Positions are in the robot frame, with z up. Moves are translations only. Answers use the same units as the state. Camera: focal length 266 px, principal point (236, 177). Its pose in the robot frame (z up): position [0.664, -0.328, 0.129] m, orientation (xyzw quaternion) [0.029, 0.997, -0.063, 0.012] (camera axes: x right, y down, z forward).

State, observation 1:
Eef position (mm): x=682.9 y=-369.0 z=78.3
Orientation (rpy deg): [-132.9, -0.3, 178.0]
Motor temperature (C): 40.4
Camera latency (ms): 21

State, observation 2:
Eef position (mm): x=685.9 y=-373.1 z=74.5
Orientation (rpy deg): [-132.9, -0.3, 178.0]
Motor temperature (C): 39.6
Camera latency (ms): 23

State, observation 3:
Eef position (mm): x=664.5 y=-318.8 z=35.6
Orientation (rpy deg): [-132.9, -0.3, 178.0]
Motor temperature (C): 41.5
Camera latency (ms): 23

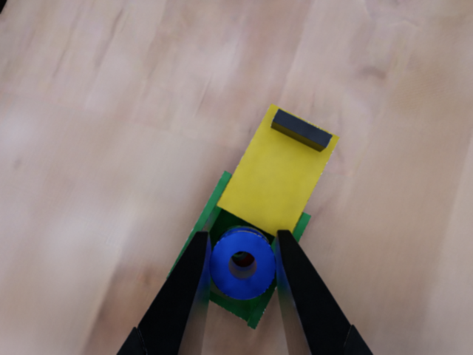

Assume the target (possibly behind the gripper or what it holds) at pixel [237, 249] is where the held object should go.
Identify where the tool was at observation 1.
x=682.9 y=-369.0 z=78.3

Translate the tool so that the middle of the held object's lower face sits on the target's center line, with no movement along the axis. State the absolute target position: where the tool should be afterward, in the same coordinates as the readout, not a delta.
x=667.0 y=-318.2 z=35.6

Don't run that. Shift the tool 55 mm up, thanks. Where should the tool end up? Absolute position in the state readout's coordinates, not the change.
x=664.5 y=-318.8 z=90.6
